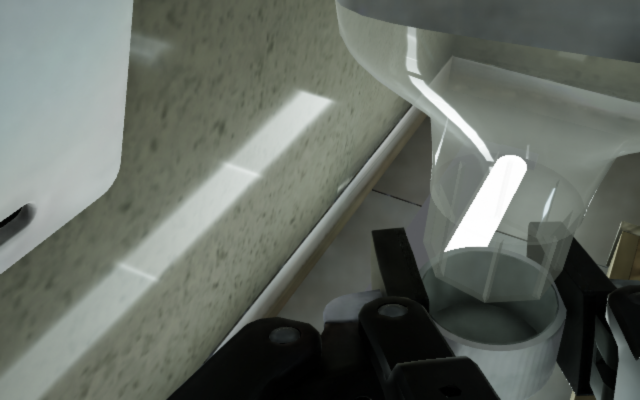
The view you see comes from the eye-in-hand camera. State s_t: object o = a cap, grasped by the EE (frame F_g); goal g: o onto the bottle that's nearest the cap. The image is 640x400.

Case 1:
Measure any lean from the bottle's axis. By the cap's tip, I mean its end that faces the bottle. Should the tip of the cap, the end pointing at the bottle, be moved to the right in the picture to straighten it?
Yes

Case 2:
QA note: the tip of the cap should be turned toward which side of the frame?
Right

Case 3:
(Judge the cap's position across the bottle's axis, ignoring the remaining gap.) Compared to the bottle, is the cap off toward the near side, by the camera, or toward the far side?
Toward the far side, 5.5 mm.

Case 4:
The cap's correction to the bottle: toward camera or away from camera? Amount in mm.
Toward camera, 5.5 mm.
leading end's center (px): (488, 294)
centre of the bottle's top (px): (491, 255)
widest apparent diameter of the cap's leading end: 157 px
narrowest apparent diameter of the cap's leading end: 103 px
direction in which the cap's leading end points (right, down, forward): [-0.03, -0.81, -0.59]

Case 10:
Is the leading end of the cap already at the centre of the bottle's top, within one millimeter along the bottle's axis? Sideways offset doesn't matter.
no
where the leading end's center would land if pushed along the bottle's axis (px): (502, 239)
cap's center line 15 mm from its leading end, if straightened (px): (475, 345)
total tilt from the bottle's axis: 5°
